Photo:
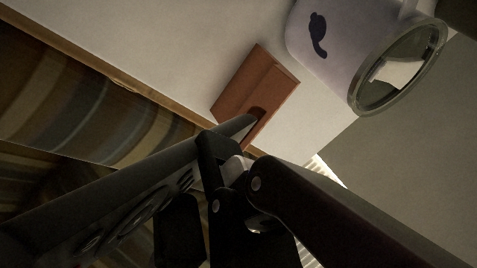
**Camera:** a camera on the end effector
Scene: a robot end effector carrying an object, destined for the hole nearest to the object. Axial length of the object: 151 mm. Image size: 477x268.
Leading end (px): (235, 132)
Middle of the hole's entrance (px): (246, 123)
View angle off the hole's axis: 21 degrees
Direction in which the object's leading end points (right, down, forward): [0.35, -0.22, 0.91]
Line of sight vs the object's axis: 25 degrees
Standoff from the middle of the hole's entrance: 42.7 mm
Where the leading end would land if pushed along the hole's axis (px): (252, 121)
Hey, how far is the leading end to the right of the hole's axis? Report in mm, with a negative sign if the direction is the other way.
5.8
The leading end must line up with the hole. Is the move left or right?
Left
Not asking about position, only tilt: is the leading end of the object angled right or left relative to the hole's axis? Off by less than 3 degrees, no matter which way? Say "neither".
neither
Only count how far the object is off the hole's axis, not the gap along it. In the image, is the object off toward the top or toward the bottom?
Top
